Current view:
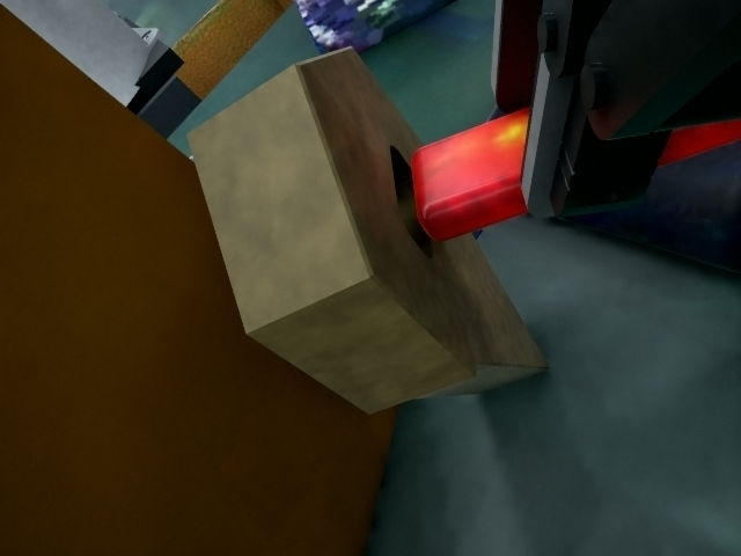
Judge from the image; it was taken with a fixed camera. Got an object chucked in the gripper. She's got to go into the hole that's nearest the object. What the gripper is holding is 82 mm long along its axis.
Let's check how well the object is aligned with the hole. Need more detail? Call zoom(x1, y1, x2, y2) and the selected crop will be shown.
zoom(340, 80, 580, 320)
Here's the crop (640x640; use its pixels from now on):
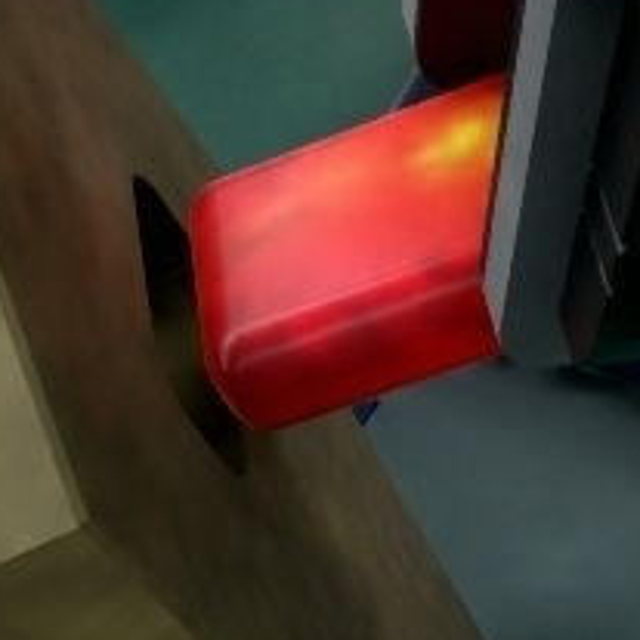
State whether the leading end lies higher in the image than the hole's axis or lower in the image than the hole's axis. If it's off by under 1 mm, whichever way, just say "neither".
neither
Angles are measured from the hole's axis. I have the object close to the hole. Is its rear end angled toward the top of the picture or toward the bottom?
Bottom
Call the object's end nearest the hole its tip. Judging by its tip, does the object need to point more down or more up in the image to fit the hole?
down
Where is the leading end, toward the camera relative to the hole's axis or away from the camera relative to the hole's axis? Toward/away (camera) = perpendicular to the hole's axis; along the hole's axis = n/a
toward
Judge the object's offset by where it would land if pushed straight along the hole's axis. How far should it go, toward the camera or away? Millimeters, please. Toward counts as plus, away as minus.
-3 mm
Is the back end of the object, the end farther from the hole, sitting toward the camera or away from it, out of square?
Away from it
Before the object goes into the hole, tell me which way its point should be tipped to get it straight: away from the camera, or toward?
Away
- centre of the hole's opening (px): [188, 320]
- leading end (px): [204, 315]
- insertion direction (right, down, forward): [-0.84, 0.38, 0.38]
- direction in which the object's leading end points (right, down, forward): [-0.91, 0.30, 0.30]
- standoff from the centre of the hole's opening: 2 mm
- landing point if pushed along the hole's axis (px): [181, 326]
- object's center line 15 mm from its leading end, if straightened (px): [362, 236]
